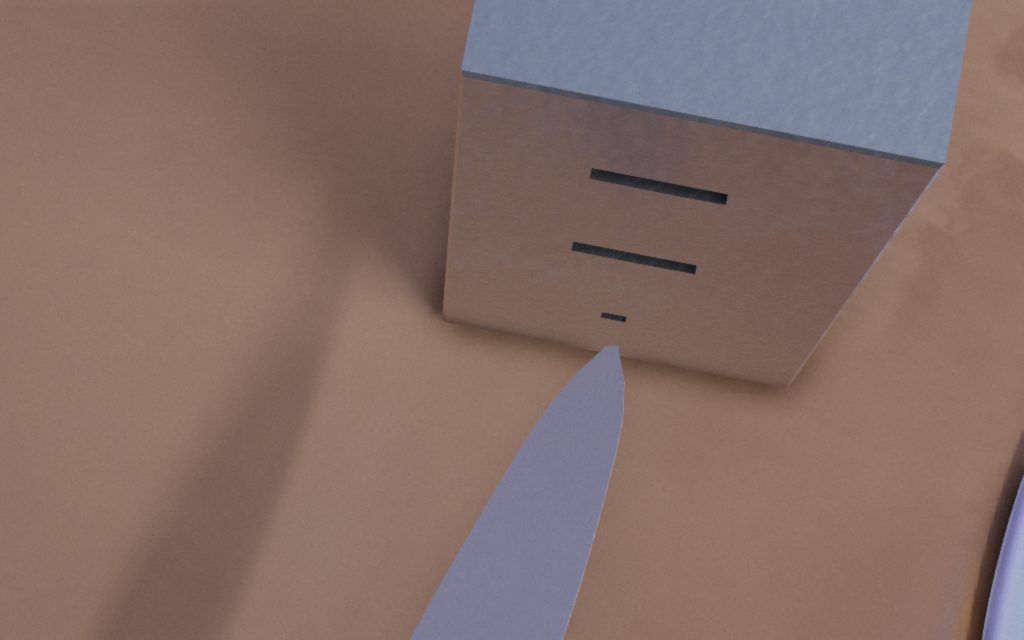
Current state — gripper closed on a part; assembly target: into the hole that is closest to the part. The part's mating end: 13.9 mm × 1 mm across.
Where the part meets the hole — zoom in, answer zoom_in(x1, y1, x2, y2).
zoom_in(350, 30, 960, 640)
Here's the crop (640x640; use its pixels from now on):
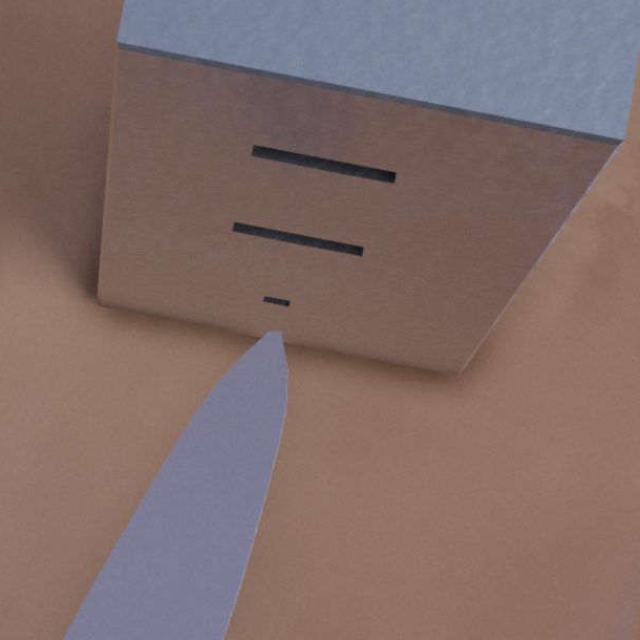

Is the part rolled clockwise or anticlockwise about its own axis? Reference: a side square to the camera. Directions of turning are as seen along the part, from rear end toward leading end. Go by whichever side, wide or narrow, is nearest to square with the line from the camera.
Anticlockwise

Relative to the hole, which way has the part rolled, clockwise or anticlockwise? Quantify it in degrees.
9° anticlockwise

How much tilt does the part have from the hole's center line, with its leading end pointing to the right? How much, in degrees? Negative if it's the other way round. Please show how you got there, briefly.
Leading end at (277, 331)
30 mm back along its center line: (192, 531)
If it were straight, that would be at (237, 547)
The difference has a component of 46.6 px to the left
At about 7.5 px/mm, that's 46.6 / 7.5 = 6.2 mm
Its rear end leans asin(6.2 / 30) = 12° that way, so its leading end points to the right
Answer: 12

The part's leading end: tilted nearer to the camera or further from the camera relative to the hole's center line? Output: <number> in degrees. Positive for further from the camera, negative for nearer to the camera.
3

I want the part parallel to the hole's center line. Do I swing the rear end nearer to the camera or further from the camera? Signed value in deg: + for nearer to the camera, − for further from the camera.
-3

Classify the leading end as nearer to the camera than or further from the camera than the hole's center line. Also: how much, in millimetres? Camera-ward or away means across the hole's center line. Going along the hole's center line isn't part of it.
10.0 mm nearer

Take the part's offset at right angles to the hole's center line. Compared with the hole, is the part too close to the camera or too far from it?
Too close
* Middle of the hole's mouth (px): (298, 239)
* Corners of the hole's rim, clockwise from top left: (234, 222), (365, 247), (361, 256), (231, 231)
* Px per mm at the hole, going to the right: 7.2
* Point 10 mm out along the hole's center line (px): (285, 308)
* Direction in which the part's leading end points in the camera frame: [0.39, -0.89, 0.25]
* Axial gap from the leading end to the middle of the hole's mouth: 15.6 mm
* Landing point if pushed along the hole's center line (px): (298, 221)
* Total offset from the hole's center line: 10.0 mm
